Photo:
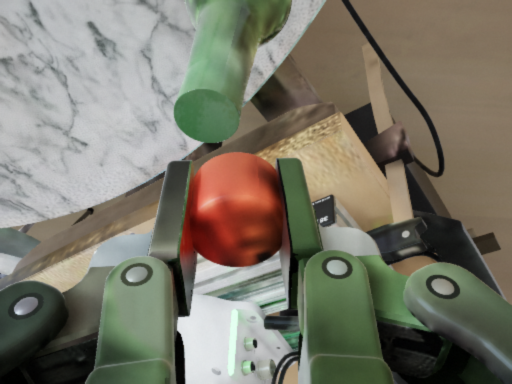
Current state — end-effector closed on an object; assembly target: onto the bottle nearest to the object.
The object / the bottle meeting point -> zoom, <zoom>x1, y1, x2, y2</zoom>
<zoom>70, 0, 360, 290</zoom>
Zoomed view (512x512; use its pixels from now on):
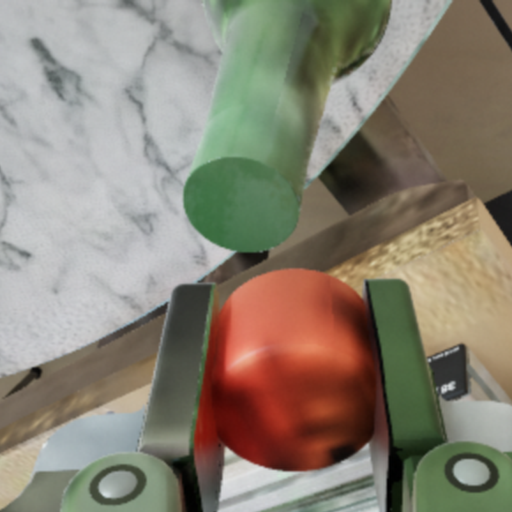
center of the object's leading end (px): (295, 334)
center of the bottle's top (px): (240, 207)
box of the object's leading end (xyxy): [216, 268, 373, 392]
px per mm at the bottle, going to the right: 5.6
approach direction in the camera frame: [0.08, -0.71, 0.70]
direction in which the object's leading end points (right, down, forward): [-0.05, -0.62, 0.78]
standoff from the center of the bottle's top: 28.2 mm
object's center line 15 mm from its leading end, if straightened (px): (284, 408)
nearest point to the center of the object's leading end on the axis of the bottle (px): (212, 316)
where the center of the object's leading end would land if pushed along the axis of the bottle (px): (312, 223)

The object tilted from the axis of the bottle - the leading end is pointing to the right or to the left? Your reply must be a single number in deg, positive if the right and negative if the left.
-6

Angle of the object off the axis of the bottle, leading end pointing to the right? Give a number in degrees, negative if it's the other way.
-6

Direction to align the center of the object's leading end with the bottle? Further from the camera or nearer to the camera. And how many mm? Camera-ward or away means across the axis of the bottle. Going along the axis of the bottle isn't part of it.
nearer, 0.1 mm

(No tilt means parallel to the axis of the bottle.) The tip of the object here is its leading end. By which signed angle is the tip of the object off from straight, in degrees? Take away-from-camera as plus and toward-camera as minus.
+9°

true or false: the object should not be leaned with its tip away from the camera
true
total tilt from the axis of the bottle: 10 degrees
